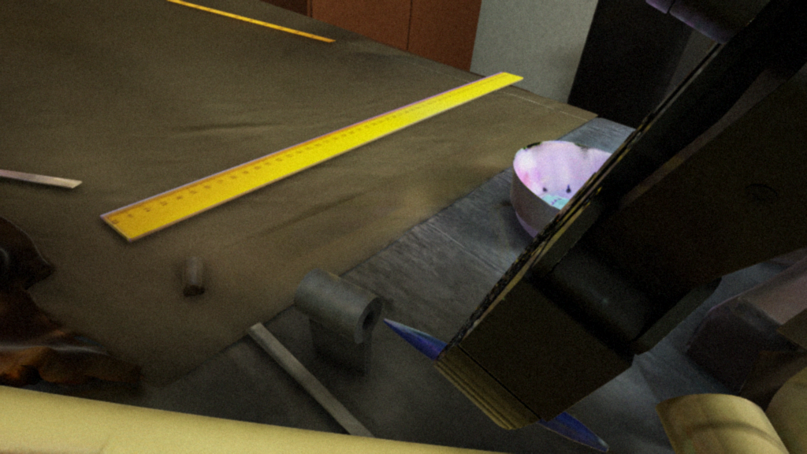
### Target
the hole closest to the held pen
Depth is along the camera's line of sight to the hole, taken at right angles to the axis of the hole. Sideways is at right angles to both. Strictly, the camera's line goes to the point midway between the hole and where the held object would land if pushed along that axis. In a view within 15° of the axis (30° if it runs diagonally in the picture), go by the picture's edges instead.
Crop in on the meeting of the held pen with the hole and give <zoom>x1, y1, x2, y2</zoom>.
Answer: <zoom>340, 270, 460, 390</zoom>
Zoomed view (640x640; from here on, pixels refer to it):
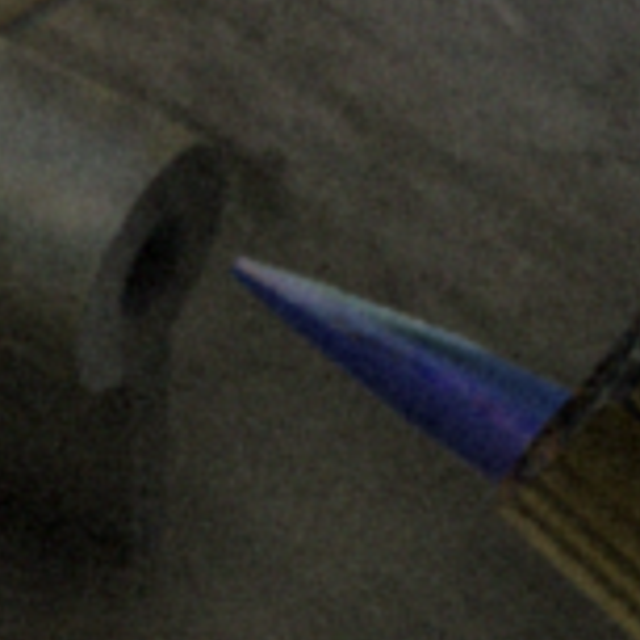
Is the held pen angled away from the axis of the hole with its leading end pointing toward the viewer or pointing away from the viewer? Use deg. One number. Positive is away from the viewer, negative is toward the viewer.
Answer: 3
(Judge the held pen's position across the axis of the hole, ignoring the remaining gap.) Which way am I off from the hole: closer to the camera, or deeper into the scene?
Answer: Closer to the camera.
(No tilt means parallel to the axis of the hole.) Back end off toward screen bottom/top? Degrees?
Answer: Toward screen bottom, 3°
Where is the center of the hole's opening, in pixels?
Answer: (154, 266)
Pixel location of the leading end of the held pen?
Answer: (235, 265)
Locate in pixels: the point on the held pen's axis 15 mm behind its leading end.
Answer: (405, 364)
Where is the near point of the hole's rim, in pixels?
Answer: (134, 257)
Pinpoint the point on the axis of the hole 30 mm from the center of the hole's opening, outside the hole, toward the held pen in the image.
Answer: (508, 452)
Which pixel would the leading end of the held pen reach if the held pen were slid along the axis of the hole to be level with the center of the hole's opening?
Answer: (163, 228)
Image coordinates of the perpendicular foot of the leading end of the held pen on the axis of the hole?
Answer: (225, 304)
